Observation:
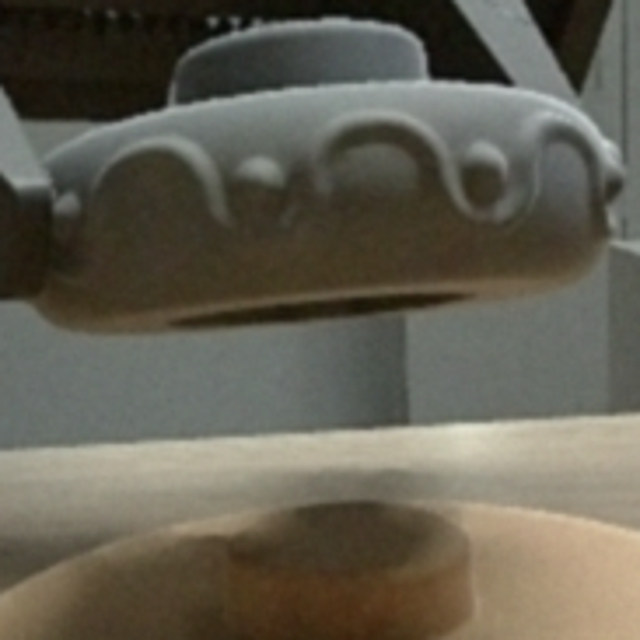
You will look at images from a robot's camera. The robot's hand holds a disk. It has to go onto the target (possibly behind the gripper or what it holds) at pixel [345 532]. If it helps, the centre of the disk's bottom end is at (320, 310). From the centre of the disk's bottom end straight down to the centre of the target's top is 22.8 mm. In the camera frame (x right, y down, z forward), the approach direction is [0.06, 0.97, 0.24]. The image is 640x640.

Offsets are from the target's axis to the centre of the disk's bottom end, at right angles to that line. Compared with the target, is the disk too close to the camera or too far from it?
Too far
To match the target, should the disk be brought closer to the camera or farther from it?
Closer
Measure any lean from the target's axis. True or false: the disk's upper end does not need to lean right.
false
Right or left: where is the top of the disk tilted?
left
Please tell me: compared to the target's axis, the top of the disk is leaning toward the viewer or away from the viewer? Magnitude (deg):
Away, 12 degrees
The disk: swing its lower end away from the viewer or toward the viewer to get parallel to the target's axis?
Away
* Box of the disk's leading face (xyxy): [45, 276, 597, 338]
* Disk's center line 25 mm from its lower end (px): (298, 66)
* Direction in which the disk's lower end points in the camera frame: [0.09, 1.00, 0.04]
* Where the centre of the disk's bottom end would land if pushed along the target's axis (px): (331, 521)
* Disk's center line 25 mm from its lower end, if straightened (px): (306, 58)
